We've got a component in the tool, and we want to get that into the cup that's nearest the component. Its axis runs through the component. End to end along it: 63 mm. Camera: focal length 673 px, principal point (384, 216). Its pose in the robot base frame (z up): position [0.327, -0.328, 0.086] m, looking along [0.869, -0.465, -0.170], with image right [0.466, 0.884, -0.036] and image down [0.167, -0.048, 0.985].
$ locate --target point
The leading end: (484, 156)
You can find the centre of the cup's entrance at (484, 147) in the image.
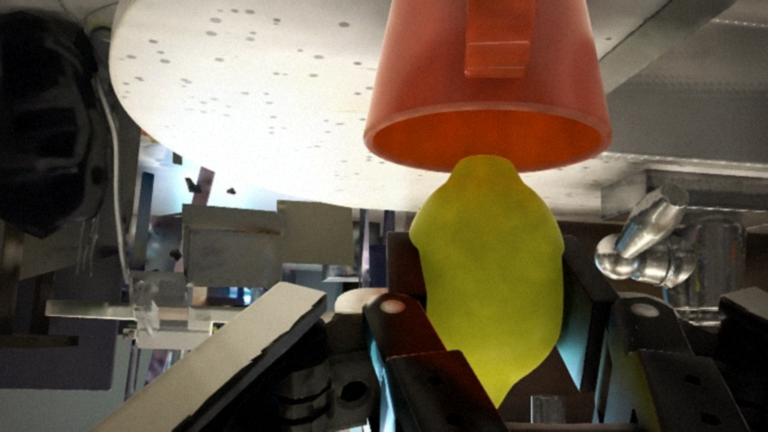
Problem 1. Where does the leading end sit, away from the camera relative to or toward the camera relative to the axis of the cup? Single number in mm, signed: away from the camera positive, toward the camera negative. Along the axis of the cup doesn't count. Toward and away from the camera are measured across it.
8
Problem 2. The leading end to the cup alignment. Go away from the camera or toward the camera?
Toward
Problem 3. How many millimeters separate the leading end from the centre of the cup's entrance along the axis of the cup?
0 mm
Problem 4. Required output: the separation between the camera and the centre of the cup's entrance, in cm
16.3 cm
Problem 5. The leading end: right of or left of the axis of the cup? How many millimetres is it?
0 mm
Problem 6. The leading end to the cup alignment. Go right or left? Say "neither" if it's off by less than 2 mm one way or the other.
neither
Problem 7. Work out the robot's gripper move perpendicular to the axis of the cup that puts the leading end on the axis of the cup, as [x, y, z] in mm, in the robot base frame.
[-7.1, 2.5, 0.0]
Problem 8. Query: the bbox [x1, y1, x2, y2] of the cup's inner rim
[372, 110, 602, 173]
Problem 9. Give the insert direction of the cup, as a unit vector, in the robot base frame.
[0.00, 0.00, -1.00]
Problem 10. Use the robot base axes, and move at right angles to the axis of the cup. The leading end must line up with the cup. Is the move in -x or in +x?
-x
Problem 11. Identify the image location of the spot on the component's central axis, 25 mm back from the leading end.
(484, 256)
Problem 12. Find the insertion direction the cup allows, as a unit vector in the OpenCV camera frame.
[0.04, -0.98, 0.17]
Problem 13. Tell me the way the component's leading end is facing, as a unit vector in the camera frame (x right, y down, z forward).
[0.03, -0.98, 0.17]
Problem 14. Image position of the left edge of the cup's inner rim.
(373, 147)
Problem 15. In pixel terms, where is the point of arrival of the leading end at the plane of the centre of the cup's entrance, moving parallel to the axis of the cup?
(484, 155)
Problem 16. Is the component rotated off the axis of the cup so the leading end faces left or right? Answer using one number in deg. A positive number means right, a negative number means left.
-1
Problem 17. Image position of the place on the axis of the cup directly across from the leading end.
(484, 148)
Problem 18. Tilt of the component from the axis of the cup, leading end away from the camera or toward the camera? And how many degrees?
0°
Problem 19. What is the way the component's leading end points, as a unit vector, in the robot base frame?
[0.00, -0.01, -1.00]
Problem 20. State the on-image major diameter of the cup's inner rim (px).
230 px
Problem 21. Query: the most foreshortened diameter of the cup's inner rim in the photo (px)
62 px
